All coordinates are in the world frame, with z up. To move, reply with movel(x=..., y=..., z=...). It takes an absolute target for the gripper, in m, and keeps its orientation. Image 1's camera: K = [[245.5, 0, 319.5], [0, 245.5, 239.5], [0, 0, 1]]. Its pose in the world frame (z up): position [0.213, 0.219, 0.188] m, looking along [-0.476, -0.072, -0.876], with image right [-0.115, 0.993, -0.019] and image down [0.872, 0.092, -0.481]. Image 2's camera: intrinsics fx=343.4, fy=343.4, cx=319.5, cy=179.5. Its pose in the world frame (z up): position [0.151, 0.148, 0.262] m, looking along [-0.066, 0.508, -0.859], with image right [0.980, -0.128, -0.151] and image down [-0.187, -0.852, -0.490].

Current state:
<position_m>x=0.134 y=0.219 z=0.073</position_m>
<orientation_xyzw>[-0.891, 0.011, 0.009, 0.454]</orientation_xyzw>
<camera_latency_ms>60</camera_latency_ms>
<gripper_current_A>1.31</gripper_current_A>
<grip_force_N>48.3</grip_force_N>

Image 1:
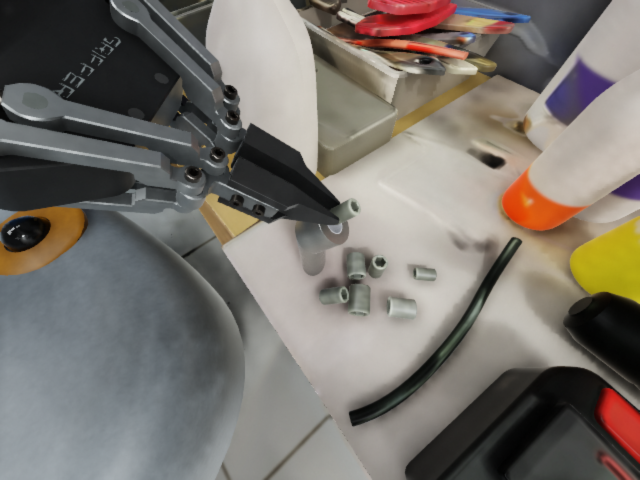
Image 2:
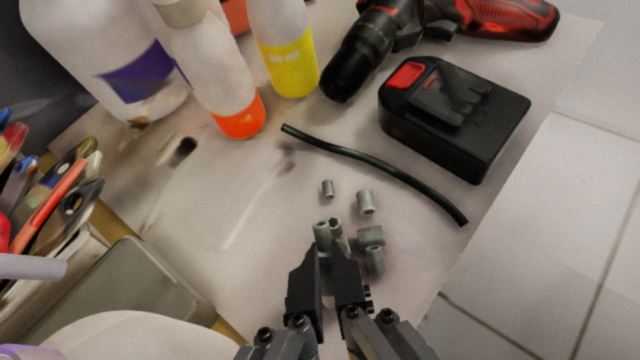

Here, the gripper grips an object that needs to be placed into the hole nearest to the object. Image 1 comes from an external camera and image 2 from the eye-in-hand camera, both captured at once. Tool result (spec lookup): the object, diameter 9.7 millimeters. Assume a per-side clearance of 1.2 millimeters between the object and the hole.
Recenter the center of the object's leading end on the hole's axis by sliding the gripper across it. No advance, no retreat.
movel(x=0.133, y=0.223, z=0.069)
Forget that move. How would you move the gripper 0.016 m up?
movel(x=0.134, y=0.219, z=0.089)
